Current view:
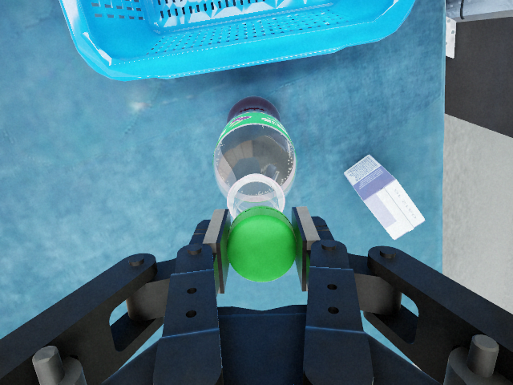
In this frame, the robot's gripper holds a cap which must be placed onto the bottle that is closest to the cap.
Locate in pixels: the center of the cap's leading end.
[261, 237]
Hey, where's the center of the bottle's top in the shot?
[256, 216]
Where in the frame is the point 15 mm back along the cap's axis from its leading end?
[261, 249]
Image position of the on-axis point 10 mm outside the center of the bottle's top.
[256, 225]
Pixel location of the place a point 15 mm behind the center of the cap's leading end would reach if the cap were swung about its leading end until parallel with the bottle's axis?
[262, 256]
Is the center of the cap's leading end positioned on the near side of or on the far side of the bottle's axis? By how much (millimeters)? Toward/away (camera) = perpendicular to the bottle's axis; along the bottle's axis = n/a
0 mm
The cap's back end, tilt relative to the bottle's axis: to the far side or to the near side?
Near side
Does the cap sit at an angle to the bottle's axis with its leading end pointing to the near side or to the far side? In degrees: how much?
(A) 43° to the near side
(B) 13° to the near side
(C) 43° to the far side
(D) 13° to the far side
D
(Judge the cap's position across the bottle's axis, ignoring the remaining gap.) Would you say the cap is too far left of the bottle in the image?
No
